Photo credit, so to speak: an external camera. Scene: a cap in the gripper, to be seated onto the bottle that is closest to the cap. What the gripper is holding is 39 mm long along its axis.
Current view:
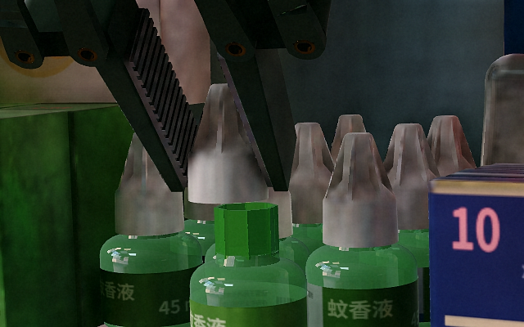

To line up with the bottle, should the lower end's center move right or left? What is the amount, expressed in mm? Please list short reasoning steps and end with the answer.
Lower end at (228, 199), bottle at (245, 206)
Gap along the axis ≈ 2.6 mm
Pushed straight on, it lands at (228, 207)
Its miss has a component of 17.3 px left
Scale that way ≈ 2.96 px/mm
Offset = 17.3 / 2.96 = 5.8 mm
Answer: Right, 5.8 mm

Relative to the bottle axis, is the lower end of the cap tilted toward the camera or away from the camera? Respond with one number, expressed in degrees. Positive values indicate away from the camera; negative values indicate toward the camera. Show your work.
If it were straight, the cap would be seen about 82° from end-on
It's seen about 84° from end-on
Its upper end leans 84 - 82 = 2° away from the camera, so its lower end points toward the camera
Answer: -2

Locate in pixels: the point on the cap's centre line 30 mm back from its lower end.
(225, 111)

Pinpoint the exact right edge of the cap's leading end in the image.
(268, 198)

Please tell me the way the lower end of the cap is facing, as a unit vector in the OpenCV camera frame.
[0.03, 1.00, 0.08]

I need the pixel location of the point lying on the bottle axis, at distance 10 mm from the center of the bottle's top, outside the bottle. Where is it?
(244, 177)

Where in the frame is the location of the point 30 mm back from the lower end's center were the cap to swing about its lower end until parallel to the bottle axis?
(225, 111)

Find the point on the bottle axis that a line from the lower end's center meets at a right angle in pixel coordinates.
(245, 198)
